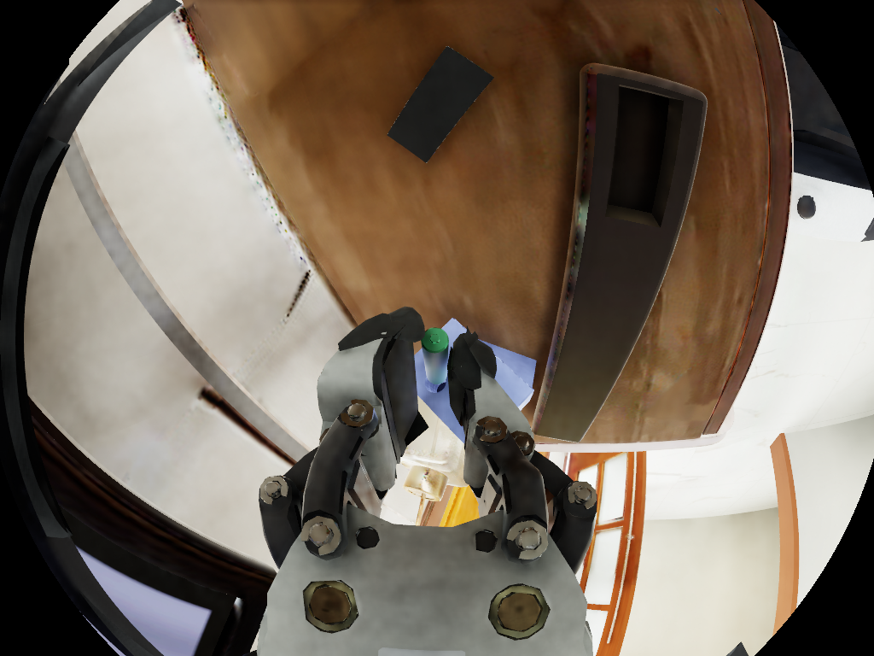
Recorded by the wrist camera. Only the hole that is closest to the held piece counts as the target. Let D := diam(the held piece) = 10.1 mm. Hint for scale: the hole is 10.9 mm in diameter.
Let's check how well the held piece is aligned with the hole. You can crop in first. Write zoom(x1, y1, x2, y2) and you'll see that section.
zoom(370, 330, 470, 430)
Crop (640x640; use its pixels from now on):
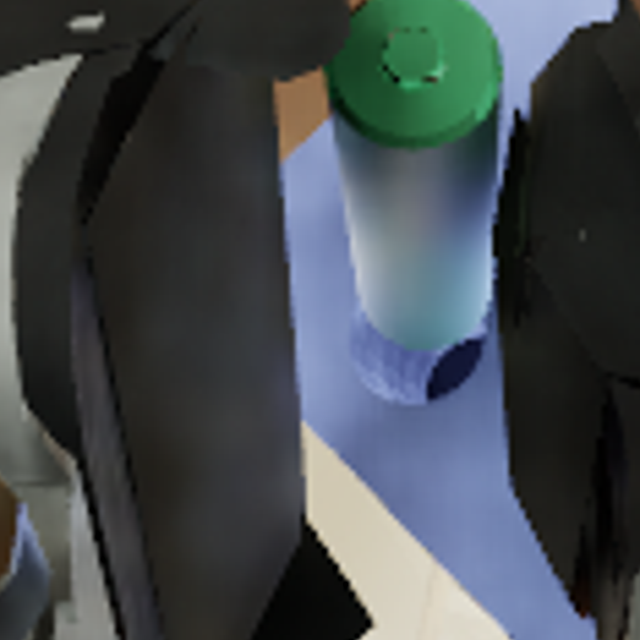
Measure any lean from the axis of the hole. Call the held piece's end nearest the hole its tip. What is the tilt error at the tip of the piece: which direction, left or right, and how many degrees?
Left, 12°
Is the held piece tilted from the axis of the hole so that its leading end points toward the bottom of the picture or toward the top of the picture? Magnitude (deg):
down, 4°
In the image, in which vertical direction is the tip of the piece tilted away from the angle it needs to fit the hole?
Down
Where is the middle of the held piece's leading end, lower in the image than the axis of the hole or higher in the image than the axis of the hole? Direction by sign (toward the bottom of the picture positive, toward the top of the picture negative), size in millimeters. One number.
-3.0
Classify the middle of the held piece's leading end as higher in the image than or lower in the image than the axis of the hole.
higher
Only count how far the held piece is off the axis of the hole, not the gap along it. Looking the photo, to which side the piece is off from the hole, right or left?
Right
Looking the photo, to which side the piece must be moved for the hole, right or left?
Left
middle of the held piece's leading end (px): (425, 288)
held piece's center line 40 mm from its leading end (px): (414, 89)
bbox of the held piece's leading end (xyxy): [359, 226, 491, 351]
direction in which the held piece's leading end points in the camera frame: [0.02, 0.43, 0.90]
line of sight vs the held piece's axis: 17°
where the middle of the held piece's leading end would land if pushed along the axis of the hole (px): (433, 296)
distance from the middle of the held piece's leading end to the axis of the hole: 3.3 mm
